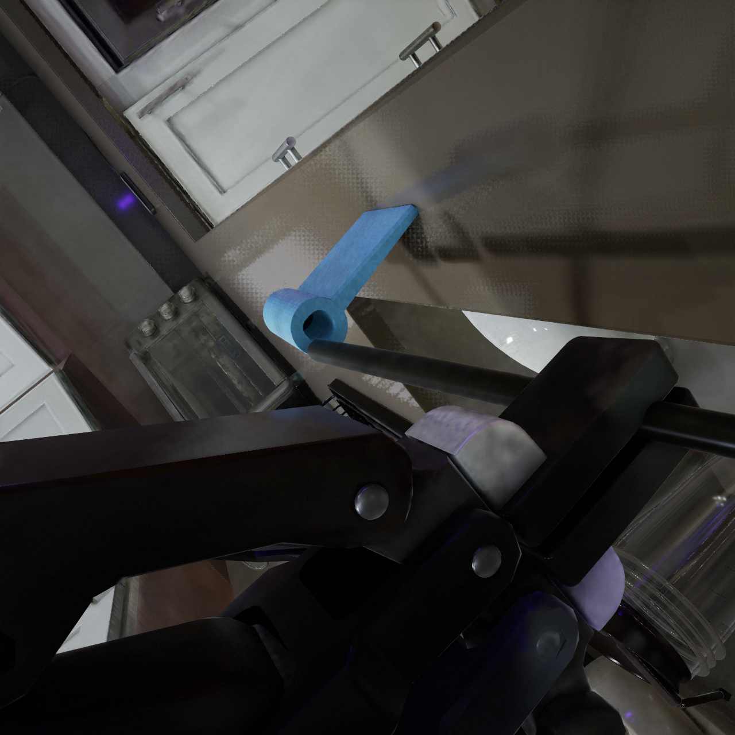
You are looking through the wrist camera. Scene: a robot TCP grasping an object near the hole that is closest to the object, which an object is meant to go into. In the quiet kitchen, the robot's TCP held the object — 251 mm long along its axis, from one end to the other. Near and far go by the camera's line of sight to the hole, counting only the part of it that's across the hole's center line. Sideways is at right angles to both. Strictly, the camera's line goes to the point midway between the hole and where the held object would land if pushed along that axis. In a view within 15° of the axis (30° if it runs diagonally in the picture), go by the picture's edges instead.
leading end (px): (316, 349)
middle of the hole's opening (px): (319, 327)
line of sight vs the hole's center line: 15 degrees
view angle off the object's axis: 19 degrees
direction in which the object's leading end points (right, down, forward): [-0.39, -0.09, 0.92]
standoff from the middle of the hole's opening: 9 mm
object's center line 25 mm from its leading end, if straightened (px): (334, 360)
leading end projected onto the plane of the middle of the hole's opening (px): (311, 346)

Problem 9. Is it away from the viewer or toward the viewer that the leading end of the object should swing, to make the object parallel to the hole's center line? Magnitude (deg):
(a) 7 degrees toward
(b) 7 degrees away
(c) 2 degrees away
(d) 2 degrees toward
c

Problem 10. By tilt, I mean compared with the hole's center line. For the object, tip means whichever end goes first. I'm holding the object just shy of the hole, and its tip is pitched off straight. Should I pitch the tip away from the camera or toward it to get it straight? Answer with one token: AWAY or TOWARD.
AWAY

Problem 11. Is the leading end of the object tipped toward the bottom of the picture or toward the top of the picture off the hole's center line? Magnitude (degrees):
6 degrees down
